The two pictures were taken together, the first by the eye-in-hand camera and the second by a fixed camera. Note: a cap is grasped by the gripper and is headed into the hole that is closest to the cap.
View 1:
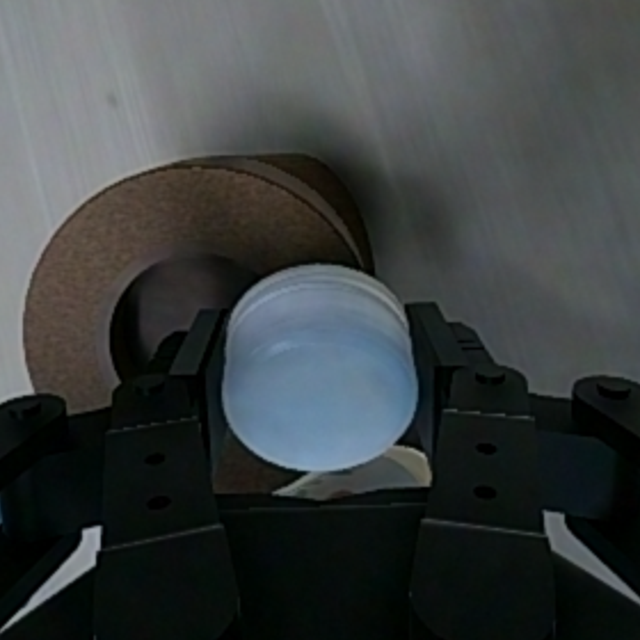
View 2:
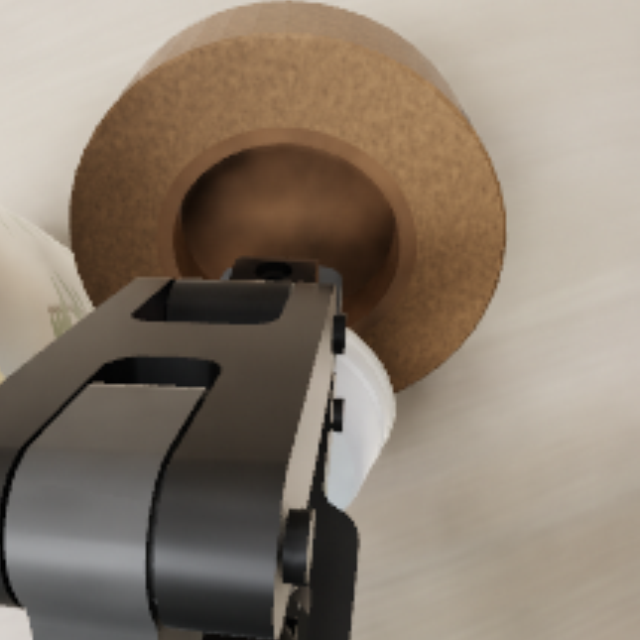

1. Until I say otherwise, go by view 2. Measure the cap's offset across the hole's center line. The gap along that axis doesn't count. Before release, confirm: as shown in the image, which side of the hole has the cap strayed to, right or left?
Right
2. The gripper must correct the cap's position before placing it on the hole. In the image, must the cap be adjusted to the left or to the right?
To the left
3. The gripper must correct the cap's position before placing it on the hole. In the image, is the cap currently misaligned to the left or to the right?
To the right
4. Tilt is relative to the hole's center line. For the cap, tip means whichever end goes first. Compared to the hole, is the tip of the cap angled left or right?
Right.
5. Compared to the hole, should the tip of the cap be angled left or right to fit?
Left.
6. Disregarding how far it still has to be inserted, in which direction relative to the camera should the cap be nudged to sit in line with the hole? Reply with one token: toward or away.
toward
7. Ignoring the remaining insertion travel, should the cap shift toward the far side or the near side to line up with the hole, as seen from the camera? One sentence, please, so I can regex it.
It should shift toward the near side.
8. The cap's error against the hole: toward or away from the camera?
Away
